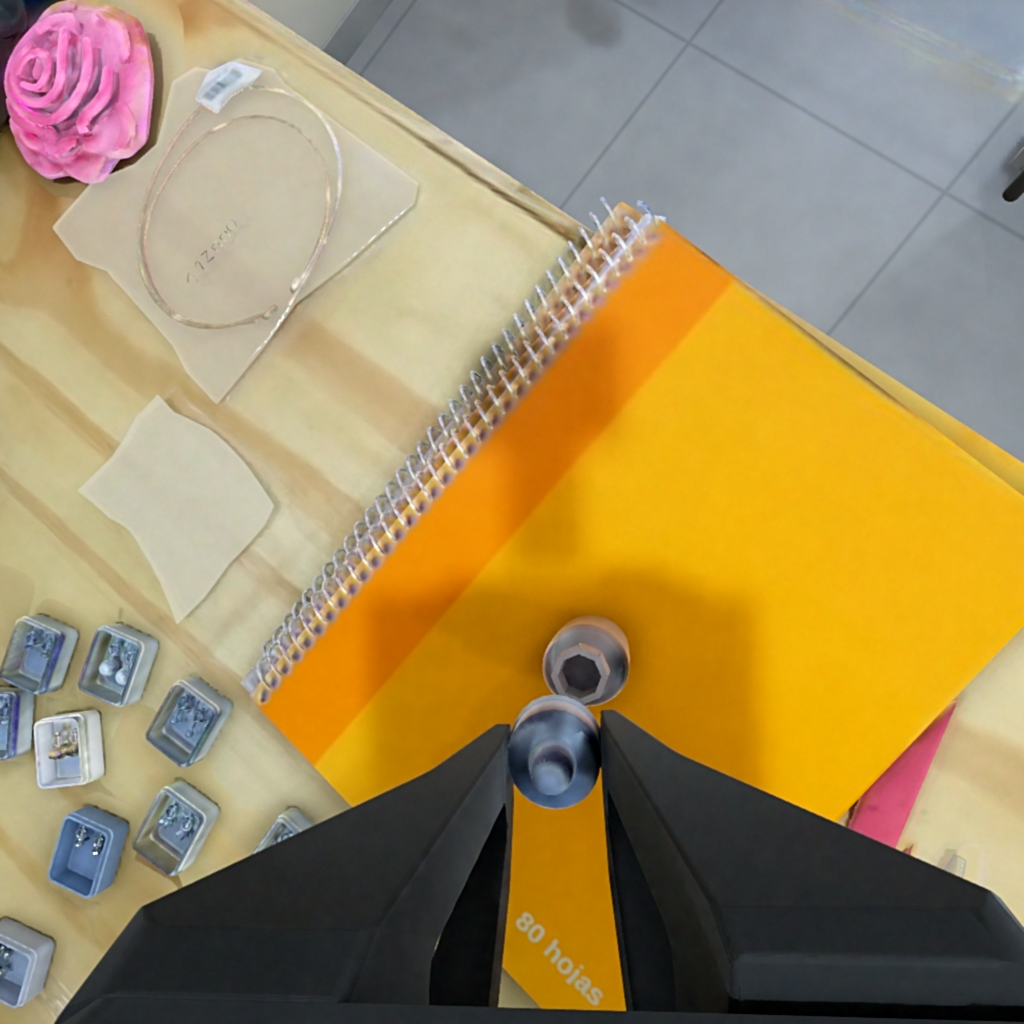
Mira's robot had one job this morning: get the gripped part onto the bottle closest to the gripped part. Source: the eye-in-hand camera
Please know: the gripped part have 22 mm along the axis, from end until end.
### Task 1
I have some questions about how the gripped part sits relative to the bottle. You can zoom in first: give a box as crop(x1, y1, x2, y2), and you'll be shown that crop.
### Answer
crop(430, 580, 660, 810)
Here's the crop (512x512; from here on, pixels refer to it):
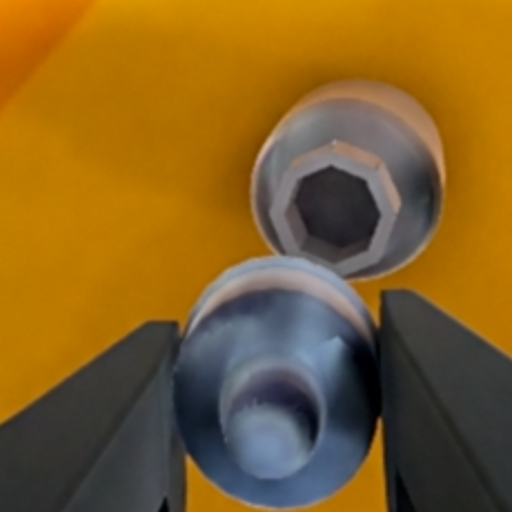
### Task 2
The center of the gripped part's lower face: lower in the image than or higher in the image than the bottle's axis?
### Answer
Lower
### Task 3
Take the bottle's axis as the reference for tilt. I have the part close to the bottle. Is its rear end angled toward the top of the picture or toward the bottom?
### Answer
Top
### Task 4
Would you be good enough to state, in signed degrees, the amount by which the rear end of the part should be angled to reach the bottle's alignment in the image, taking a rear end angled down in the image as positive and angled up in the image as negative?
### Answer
+3.2°
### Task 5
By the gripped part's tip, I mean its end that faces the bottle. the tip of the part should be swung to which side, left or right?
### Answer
right
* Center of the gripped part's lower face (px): (283, 362)
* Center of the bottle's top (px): (332, 213)
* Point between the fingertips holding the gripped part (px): (280, 380)
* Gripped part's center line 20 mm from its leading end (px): (273, 427)
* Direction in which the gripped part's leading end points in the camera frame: [0.10, 0.13, 0.99]
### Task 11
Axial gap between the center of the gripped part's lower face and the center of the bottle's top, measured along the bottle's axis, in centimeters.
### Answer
Can't tell exactly from nearly end-on: about 1.60 to 3.20 cm. A look from the side would settle it.
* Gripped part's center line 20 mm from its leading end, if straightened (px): (244, 442)
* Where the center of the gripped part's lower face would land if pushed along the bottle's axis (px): (321, 283)
